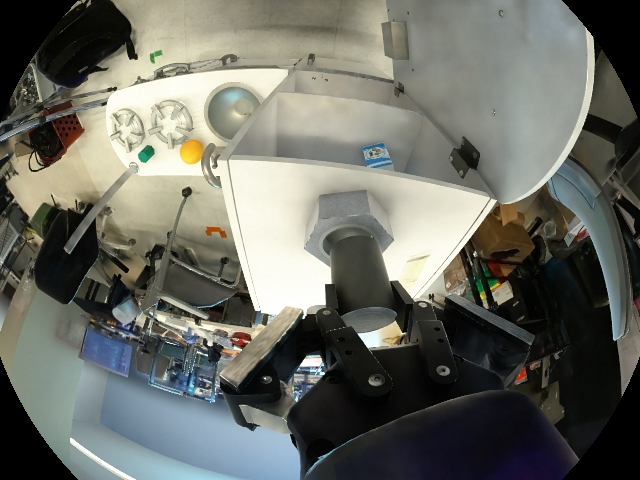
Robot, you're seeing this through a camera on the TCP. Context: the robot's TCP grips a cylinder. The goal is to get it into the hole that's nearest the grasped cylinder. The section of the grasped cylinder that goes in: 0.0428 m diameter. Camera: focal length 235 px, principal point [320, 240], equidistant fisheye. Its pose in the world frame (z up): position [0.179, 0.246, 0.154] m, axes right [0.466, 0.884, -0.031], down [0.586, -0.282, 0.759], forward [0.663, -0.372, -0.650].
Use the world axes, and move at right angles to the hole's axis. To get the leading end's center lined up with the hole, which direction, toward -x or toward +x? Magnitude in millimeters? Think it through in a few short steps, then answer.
Move to the right ≈ -5.0 mm, along [0.33, 0.94, 0.00]
Move further from the camera ≈ -1.7 mm, along [0.94, -0.33, 0.00]
x: -5.0 × 0.33 + -1.7 × 0.94 = -3.2 mm
=> -x, 3.2 mm
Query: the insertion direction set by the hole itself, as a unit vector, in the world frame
[0.00, 0.00, -1.00]
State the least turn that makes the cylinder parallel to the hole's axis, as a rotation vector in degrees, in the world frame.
[5, 1, 0]
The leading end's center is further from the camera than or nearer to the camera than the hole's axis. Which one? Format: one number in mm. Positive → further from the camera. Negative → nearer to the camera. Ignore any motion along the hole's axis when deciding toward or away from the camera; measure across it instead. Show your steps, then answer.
Leading end at [355, 252], hole at [348, 245]
Gap along the axis ≈ 6.8 mm
Pushed straight in, it lands at [354, 246]
Its miss has a component of 1.3 px further from the camera
Scale that way ≈ 0.75 px/mm
Offset = 1.3 / 0.75 = 1.7 mm
=> 1.7
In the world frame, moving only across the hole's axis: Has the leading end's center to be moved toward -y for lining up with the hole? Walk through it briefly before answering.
Move to the right ≈ -5.0 mm, along [0.33, 0.94, 0.00]
Move further from the camera ≈ -1.7 mm, along [0.94, -0.33, 0.00]
y: -5.0 × 0.94 + -1.7 × -0.33 = -4.1 mm
=> yes
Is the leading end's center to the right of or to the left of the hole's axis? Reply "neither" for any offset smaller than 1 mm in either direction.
right
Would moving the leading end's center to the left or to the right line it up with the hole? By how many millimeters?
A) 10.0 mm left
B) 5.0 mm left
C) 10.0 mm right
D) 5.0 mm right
B
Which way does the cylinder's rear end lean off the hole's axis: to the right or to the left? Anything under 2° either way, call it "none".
right
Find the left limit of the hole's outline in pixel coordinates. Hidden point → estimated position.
[322, 247]
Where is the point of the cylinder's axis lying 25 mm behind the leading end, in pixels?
[359, 277]
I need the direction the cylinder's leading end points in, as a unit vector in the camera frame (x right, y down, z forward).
[-0.04, -0.72, 0.69]
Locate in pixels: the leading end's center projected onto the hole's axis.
[349, 251]
